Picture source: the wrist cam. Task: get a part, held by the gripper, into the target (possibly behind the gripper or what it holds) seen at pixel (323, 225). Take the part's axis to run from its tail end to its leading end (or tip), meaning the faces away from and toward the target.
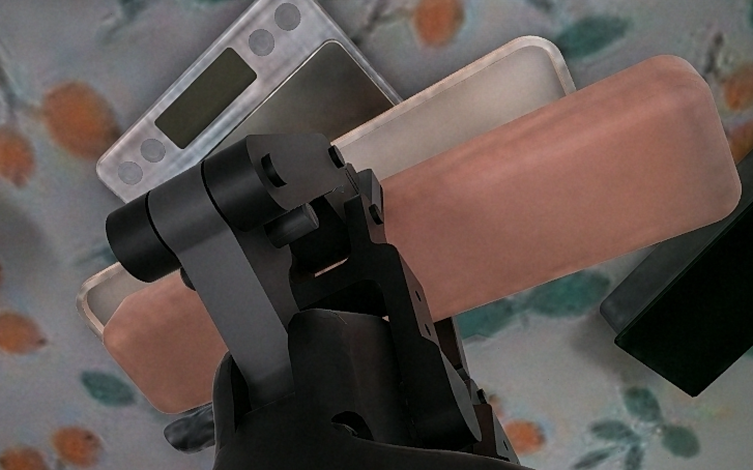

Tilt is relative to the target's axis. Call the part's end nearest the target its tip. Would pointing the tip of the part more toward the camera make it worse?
Yes

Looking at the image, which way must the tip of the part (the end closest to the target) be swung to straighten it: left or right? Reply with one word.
left

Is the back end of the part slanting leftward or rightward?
It slants leftward.

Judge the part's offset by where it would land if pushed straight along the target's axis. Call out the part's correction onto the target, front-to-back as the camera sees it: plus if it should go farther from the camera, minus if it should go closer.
+4.2 mm

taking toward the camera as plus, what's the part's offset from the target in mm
+4.2 mm

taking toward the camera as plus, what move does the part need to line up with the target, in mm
-4.2 mm

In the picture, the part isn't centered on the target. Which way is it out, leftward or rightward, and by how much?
Rightward, 19.2 mm

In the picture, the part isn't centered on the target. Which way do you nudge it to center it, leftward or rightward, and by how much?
Leftward, 19.2 mm

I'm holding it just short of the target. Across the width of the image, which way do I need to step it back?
To the left.
